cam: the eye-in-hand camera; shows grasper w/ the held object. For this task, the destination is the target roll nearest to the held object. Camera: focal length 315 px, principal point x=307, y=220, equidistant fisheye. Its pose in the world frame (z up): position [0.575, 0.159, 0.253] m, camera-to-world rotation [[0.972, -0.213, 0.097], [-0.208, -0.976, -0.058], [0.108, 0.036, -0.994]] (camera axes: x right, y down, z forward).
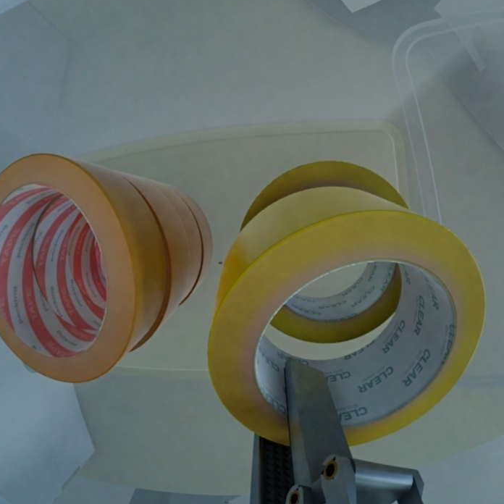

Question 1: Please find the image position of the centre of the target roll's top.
x=332, y=256

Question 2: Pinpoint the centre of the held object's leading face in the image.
x=328, y=293

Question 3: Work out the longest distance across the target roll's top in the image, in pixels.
185

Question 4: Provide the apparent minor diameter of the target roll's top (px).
179

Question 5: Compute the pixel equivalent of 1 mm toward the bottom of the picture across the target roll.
1.6

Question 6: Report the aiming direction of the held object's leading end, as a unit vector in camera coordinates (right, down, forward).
[-0.17, -0.23, 0.96]

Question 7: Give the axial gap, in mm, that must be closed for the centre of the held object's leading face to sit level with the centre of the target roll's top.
Can't tell exactly when looking along the axis: roughly 3 to 24 mm. A look from the side would settle it.

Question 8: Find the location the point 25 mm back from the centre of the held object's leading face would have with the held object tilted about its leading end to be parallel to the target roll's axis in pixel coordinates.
x=337, y=307

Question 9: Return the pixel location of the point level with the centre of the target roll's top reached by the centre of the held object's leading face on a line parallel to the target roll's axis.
x=322, y=285

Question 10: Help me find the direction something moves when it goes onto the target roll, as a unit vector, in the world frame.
[0.00, 0.00, -1.00]

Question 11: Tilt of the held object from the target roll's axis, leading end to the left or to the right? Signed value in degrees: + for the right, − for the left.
-4

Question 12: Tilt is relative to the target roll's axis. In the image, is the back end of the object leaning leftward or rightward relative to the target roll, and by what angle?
Rightward, 4°

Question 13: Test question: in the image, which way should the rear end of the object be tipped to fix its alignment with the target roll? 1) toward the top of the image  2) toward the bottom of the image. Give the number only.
1

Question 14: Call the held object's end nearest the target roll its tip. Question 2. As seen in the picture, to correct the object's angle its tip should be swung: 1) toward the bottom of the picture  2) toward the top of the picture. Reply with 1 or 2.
1

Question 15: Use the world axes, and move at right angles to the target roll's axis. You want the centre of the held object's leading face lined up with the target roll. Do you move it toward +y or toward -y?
+y

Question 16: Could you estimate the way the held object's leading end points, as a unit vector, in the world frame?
[-0.02, 0.20, -0.98]

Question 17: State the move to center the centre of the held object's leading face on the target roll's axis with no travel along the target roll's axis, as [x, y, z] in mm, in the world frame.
[9.7, 16.6, 0.0]

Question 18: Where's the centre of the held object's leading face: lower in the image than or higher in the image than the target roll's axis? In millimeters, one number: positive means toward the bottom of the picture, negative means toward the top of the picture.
18.3

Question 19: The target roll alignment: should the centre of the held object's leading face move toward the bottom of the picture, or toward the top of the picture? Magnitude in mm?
18.3 mm up
